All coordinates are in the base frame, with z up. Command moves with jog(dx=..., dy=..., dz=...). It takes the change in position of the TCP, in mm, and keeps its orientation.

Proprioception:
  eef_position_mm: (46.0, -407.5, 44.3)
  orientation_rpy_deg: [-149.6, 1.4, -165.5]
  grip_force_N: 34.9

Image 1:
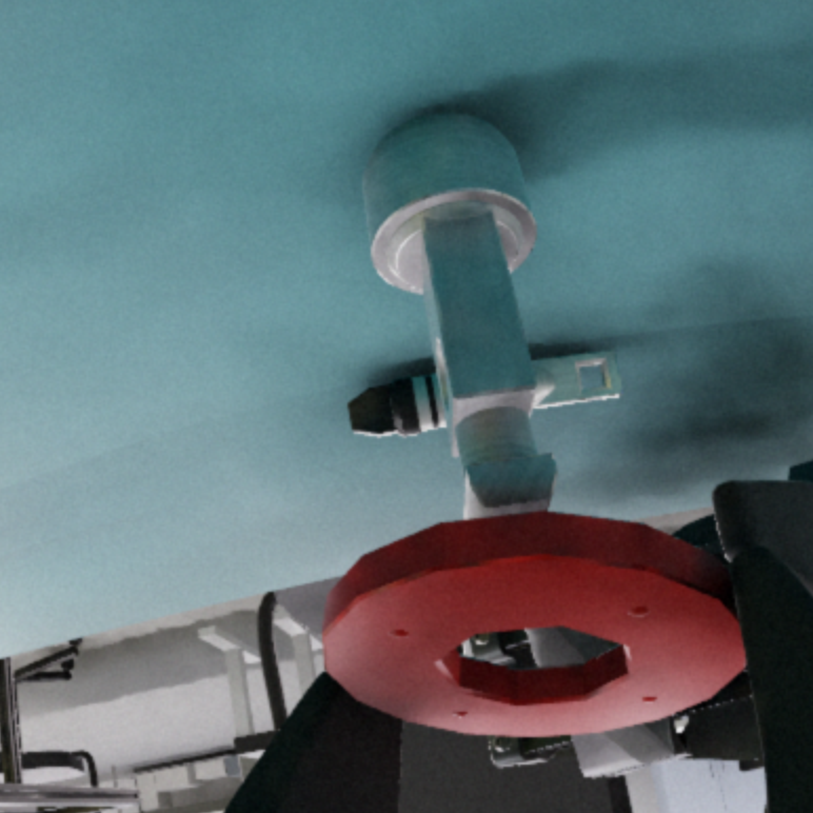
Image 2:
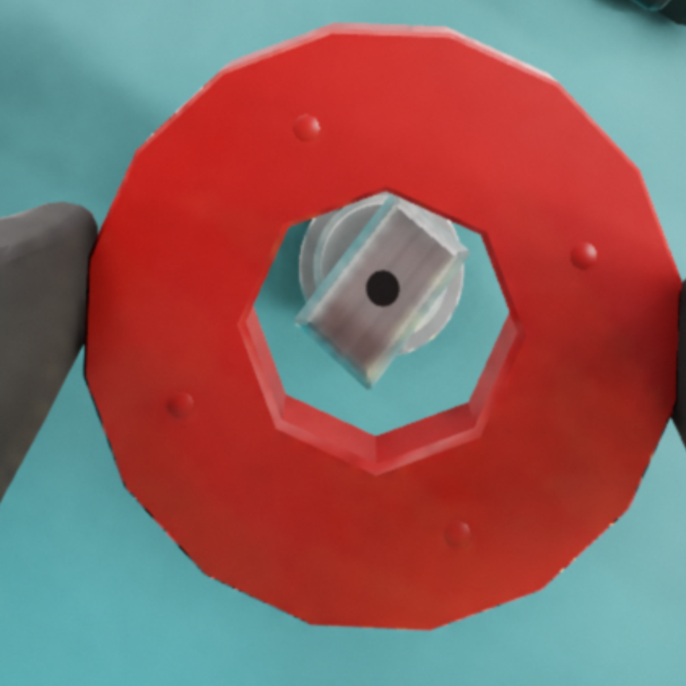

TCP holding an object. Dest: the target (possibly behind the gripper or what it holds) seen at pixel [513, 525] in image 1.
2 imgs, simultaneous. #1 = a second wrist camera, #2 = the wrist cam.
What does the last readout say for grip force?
34.9 N
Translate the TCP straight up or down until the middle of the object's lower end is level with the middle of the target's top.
jog(dx=0.0, dy=0.0, dz=-11.7)
